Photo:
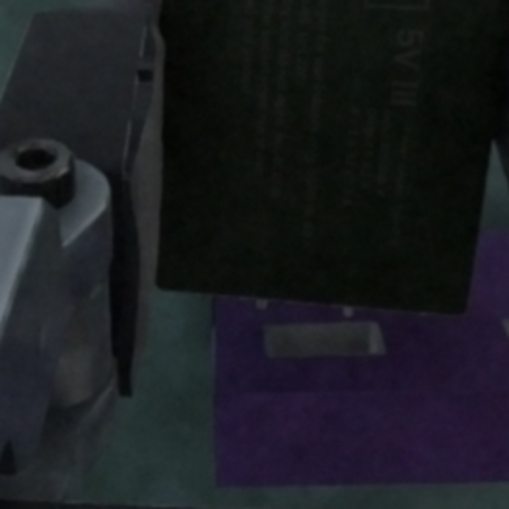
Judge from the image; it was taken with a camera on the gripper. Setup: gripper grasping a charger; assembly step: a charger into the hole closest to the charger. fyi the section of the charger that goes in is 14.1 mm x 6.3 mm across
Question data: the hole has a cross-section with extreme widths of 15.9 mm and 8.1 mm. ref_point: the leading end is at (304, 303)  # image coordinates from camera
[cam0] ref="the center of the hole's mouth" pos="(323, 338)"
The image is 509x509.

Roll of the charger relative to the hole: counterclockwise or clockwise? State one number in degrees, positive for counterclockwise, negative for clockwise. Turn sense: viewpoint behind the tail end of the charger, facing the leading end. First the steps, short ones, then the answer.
Across its leading end, its midline runs from (257, 299) to (352, 307)
Matched to the hole, that would run from (257, 302) to (352, 304)
So it's rolled about 7° clockwise
Answer: -7
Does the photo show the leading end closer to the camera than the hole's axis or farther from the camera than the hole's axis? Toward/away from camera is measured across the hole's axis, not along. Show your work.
Leading end at (304, 303), hole at (323, 338)
Gap along the axis ≈ 7.8 mm
Pushed straight in, it lands at (304, 347)
Its miss has a component of 9.4 px closer to the camera
Scale that way ≈ 3.67 px/mm
Offset = 9.4 / 3.67 = 2.6 mm
Answer: Closer
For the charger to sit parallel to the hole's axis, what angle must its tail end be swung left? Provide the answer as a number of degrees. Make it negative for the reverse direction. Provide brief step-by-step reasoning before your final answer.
Leading end at (304, 303)
30 mm back along its center line: (318, 114)
If it were straight, that would be at (306, 114)
The difference has a component of 12.5 px right
At about 7.31 px/mm, that's 12.5 / 7.31 = 1.7 mm
Its tail end leans asin(1.7 / 30) = 3° that way, so its leading end points left
Answer: 3
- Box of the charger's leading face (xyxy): [256, 288, 353, 318]
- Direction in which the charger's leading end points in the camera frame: [-0.02, 0.93, 0.38]
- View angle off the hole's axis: 57°
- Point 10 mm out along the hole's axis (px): (323, 282)
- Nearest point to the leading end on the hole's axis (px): (323, 295)
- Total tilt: 3°
